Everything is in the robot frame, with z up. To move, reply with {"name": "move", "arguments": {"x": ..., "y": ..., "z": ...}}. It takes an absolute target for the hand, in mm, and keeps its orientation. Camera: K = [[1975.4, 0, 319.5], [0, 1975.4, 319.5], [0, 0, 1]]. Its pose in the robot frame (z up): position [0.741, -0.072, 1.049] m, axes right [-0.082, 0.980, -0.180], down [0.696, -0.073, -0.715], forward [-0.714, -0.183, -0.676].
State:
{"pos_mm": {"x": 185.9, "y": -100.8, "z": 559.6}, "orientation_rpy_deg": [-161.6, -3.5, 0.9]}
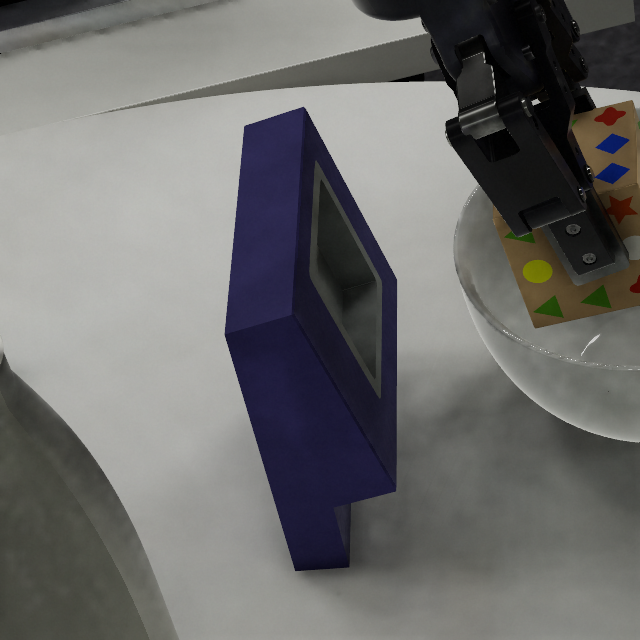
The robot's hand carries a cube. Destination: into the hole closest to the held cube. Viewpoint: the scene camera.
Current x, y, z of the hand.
{"x": 185.9, "y": -100.8, "z": 559.6}
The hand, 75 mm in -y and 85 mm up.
{"name": "move", "arguments": {"x": 185.9, "y": -175.8, "z": 644.6}}
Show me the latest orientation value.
[-161.6, -3.5, 0.9]
